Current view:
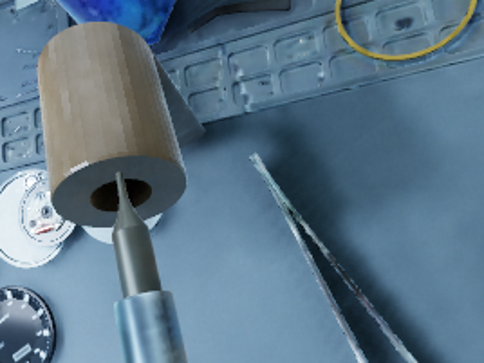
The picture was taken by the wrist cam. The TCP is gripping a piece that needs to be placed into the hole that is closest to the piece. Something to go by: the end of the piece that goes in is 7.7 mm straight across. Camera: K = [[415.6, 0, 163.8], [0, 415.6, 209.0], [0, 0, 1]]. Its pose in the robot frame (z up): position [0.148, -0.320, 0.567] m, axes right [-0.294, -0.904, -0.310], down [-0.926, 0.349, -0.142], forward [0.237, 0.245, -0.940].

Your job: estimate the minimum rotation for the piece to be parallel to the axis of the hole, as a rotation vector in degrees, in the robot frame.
[1, 6, 2]
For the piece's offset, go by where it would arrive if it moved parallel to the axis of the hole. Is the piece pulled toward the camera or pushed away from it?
pulled
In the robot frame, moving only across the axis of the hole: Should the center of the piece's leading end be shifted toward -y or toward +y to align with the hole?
+y
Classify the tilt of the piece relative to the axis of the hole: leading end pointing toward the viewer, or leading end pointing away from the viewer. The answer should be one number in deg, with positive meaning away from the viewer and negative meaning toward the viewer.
-6.0
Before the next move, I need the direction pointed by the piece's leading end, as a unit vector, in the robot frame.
[0.99, -0.04, -0.14]
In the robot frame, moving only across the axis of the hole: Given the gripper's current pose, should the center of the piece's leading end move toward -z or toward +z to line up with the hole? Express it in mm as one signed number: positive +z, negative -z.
-8.5
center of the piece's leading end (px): (118, 173)
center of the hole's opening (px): (121, 196)
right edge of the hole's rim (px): (151, 190)
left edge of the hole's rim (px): (90, 202)
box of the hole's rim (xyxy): [89, 179, 151, 211]
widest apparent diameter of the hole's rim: 63 px
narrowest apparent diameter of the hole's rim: 31 px
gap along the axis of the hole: 1.7 mm
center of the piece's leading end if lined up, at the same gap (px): (123, 205)
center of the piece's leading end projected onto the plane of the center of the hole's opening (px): (117, 163)
